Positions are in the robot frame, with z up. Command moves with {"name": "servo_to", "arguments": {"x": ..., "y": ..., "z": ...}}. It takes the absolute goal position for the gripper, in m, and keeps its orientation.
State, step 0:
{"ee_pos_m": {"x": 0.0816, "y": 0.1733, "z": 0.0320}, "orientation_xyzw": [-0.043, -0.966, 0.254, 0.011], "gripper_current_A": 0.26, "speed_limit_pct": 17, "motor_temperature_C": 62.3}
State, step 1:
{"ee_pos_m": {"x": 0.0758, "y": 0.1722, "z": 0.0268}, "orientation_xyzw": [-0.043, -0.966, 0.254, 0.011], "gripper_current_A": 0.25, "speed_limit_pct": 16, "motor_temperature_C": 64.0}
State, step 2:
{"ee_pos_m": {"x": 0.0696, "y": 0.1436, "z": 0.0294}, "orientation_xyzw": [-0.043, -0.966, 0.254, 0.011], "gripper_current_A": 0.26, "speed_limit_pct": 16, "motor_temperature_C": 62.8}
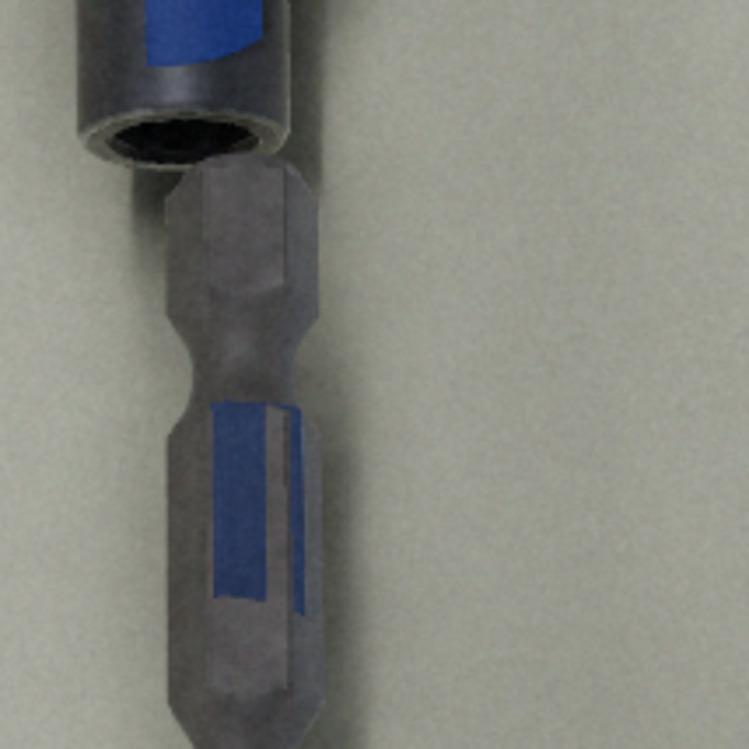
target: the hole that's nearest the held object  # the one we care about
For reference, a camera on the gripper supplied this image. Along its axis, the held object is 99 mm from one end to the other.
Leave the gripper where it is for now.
{"name": "servo_to", "arguments": {"x": 0.0696, "y": 0.1436, "z": 0.0294}}

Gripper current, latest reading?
0.26 A

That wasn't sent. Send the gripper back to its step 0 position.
{"name": "servo_to", "arguments": {"x": 0.0816, "y": 0.1733, "z": 0.0320}}
